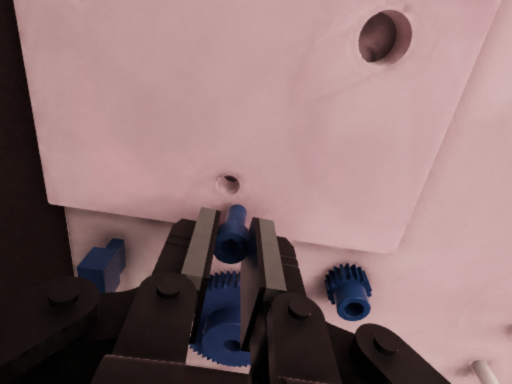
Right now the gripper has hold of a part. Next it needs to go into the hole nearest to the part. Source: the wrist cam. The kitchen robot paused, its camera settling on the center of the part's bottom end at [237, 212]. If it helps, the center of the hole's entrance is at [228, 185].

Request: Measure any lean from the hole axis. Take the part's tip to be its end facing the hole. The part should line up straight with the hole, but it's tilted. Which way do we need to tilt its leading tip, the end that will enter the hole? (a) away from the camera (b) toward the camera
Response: b

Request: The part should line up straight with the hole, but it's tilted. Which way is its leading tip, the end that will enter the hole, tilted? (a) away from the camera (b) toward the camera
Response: a

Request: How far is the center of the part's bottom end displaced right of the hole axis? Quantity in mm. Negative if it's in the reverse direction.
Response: 6.0

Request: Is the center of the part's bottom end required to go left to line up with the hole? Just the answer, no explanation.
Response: yes

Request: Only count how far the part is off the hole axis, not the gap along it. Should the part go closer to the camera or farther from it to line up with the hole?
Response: Closer

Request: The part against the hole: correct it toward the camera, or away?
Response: toward the camera

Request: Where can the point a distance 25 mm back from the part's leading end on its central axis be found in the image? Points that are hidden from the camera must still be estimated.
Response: [230, 245]

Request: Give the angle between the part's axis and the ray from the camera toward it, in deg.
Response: 26°

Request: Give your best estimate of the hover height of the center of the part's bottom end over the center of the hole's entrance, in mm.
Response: 3.3 mm

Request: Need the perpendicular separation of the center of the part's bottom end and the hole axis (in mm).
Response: 10.9 mm
